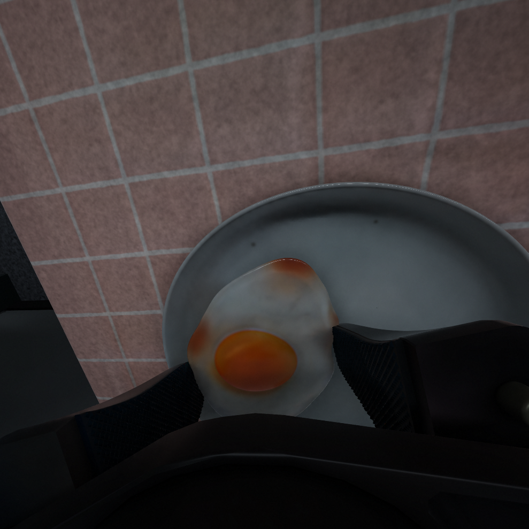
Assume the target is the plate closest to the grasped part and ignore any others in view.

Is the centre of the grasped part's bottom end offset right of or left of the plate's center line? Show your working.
Leading end at (264, 356), plate at (330, 373)
Gap along the axis ≈ 8.6 mm
Pushed straight in, it lands at (267, 344)
Its miss has a component of 64.7 px left
Scale that way ≈ 2.03 px/mm
Offset = 64.7 / 2.03 = 31.9 mm
So: left
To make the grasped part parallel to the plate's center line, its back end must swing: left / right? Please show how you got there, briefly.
Leading end at (264, 356)
10 mm back along its center line: (266, 372)
If it were straight, that would be at (261, 372)
The difference has a component of 5.1 px right
At about 2.29 px/mm, that's 5.1 / 2.29 = 2.2 mm
Its back end leans asin(2.2 / 10) = 13° that way, so its leading end points left
So: left
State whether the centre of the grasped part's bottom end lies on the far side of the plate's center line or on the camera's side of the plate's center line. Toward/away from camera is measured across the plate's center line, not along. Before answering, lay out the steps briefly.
Leading end at (264, 356), plate at (330, 373)
Gap along the axis ≈ 8.6 mm
Pushed straight in, it lands at (267, 344)
Its miss has a component of 23.8 px towards the camera
Scale that way ≈ 1.56 px/mm
Offset = 23.8 / 1.56 = 15.3 mm
So: camera's side
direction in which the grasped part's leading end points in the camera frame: [-0.05, -0.38, 0.92]
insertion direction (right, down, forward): [0.17, -0.39, 0.90]
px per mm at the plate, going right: 2.1
